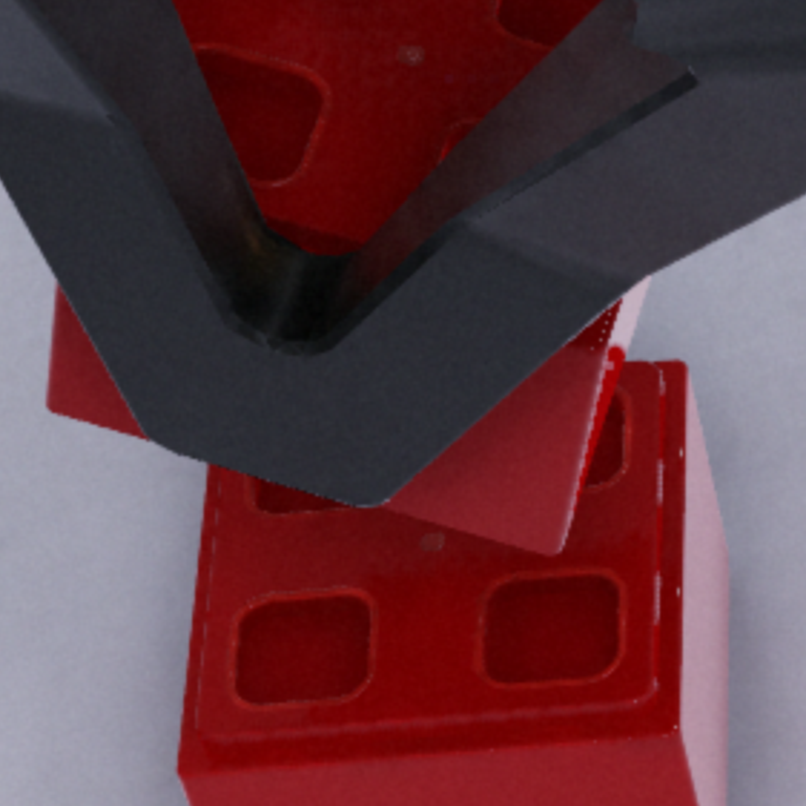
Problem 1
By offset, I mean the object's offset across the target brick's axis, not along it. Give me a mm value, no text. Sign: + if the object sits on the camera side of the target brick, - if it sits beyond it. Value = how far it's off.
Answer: -1.7
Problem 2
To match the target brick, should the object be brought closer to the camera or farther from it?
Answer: Closer
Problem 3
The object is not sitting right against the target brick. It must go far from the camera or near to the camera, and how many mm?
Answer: Near to the camera, by 1.7 mm.
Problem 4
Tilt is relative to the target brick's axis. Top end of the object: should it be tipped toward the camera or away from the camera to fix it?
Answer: away
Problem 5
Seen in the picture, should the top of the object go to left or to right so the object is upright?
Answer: left
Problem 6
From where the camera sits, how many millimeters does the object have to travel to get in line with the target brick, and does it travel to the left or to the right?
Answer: 0.7 mm, to the left
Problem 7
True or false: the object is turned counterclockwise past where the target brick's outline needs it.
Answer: False
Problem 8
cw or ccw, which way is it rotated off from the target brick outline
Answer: cw
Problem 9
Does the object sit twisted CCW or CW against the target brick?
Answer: It sits twisted 13° CW.
